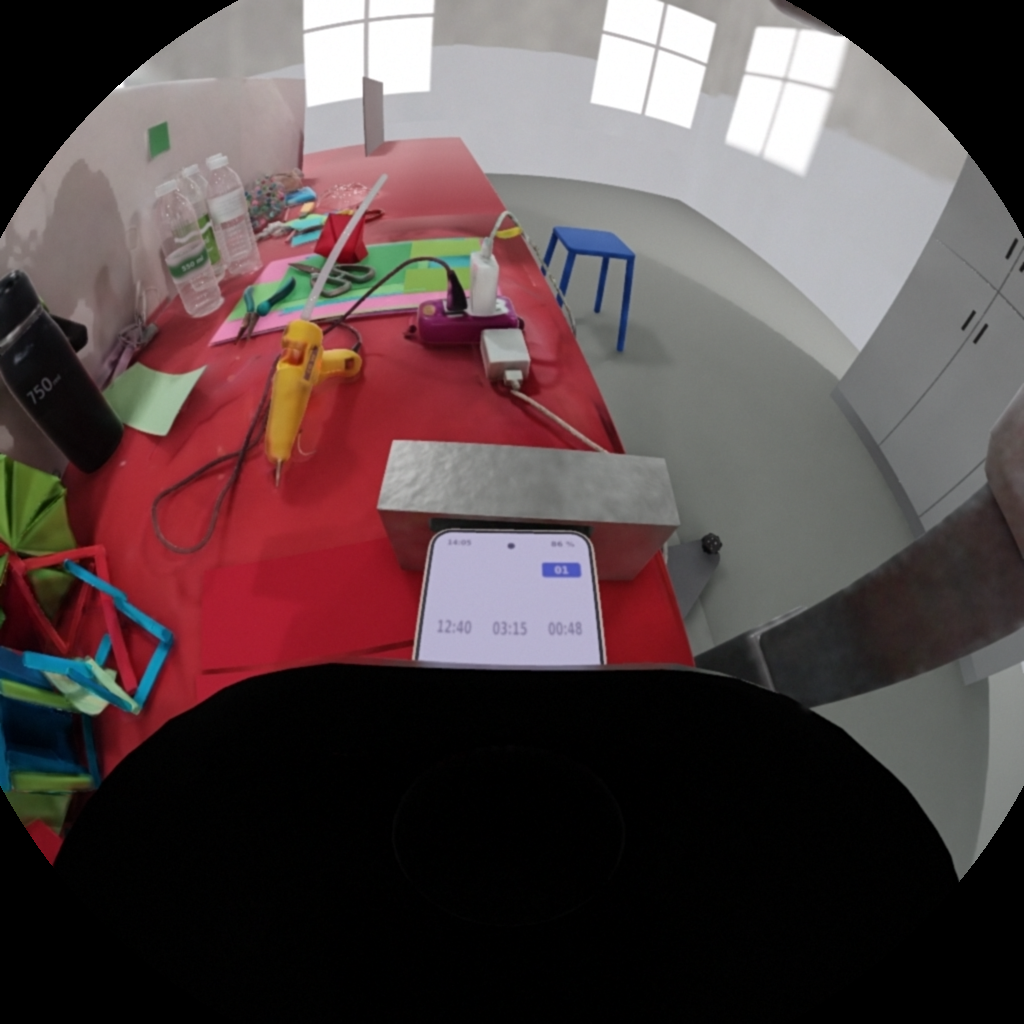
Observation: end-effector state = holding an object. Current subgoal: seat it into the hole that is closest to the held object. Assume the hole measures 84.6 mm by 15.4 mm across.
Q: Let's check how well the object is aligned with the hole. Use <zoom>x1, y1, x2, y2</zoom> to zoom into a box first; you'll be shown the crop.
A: <zoom>310, 380, 670, 740</zoom>
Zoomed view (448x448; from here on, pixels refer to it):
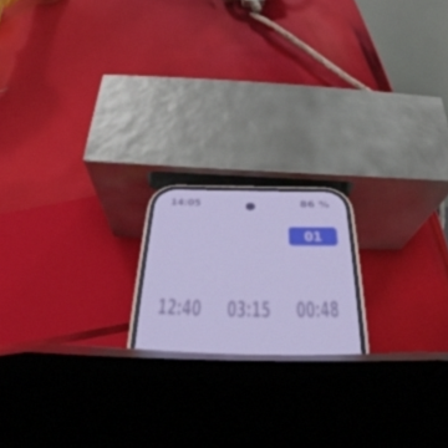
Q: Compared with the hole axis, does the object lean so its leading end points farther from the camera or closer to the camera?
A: Farther
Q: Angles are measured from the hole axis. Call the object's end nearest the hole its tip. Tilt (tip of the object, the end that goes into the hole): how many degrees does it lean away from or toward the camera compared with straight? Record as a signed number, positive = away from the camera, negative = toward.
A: 9°
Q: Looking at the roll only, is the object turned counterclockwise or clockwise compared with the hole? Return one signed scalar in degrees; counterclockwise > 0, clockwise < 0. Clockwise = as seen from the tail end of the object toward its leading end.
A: 4
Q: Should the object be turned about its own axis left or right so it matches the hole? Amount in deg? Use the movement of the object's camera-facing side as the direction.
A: Right, 4°
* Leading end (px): (250, 192)
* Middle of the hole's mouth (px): (250, 186)
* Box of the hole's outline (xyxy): [146, 170, 355, 199]
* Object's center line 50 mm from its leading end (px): (248, 307)
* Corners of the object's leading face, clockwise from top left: (163, 183), (337, 185), (333, 200), (166, 197)
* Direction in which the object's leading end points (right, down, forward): [0.01, -0.76, 0.64]
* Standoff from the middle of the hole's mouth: 4.7 mm
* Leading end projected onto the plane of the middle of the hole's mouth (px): (250, 181)
